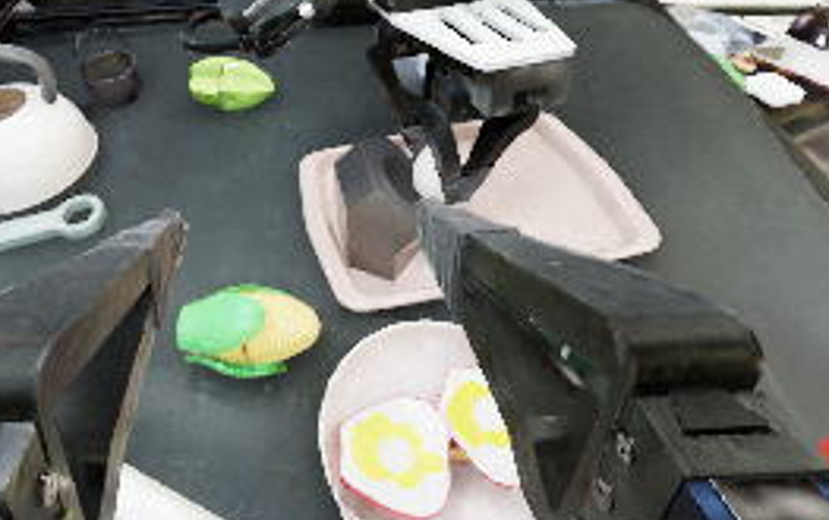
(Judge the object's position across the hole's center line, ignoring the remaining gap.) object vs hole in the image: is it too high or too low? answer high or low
low
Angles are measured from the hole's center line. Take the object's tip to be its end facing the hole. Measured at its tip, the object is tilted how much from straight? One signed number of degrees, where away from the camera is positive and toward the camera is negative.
-12°
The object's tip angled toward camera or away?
toward
